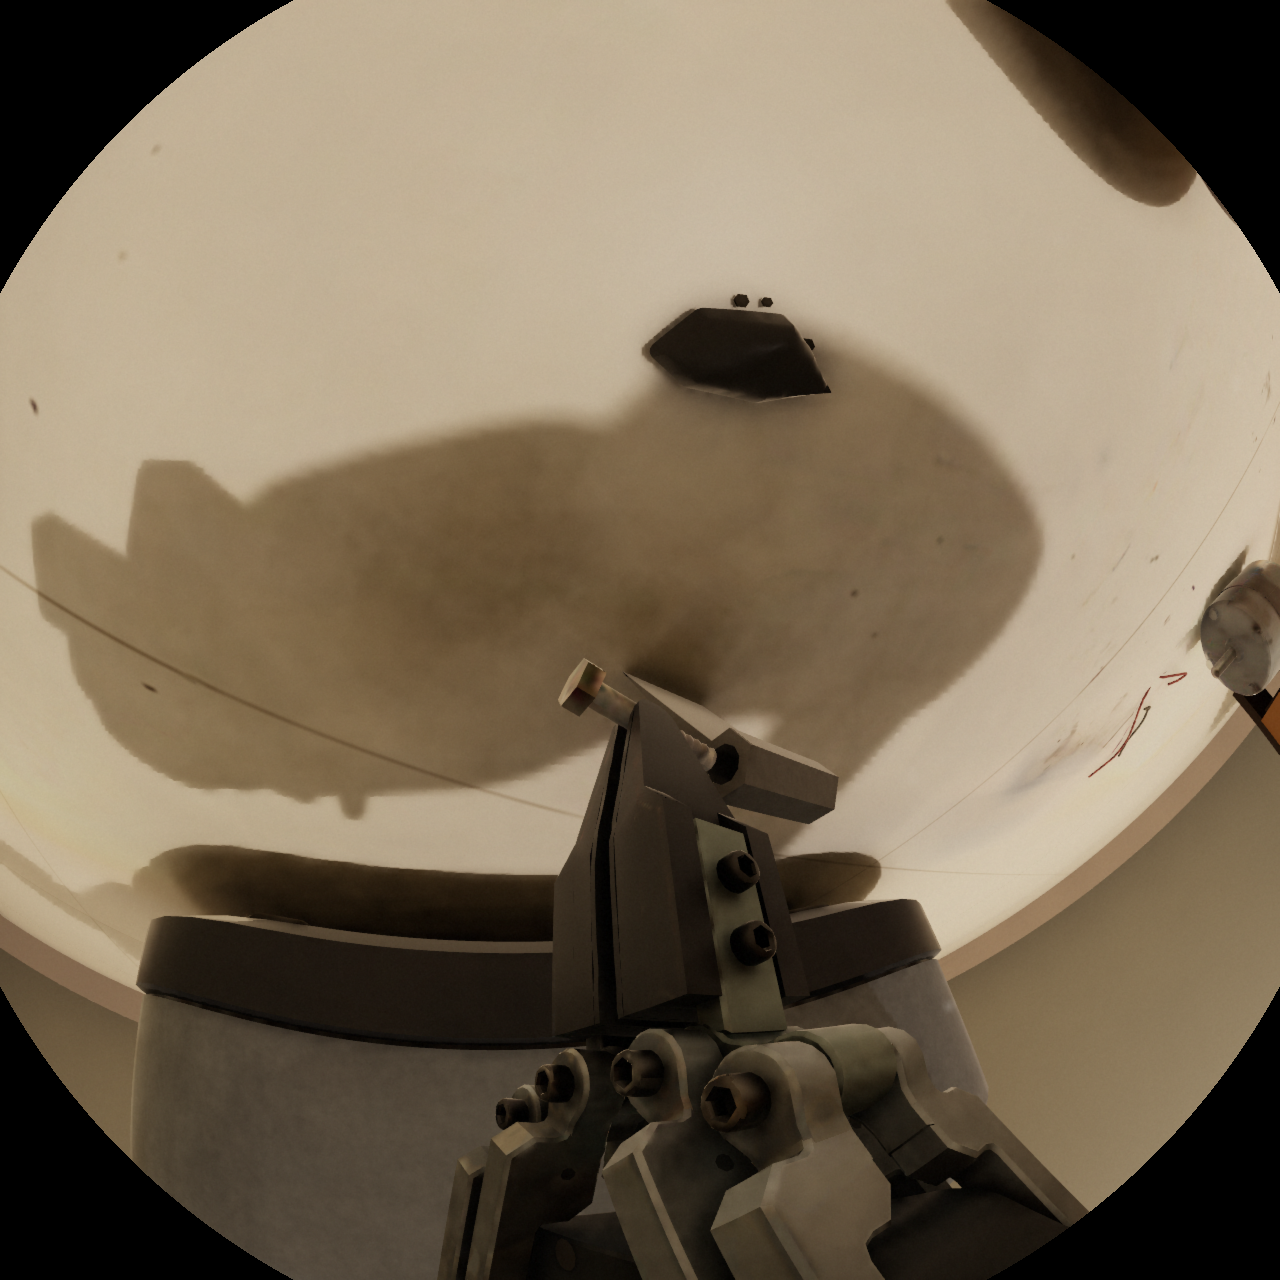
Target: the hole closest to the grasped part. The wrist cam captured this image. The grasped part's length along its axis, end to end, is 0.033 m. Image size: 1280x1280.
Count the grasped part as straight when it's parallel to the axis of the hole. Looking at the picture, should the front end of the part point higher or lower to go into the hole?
higher
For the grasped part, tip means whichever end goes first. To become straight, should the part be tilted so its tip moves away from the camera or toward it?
It should be tilted so its tip moves away from the camera.
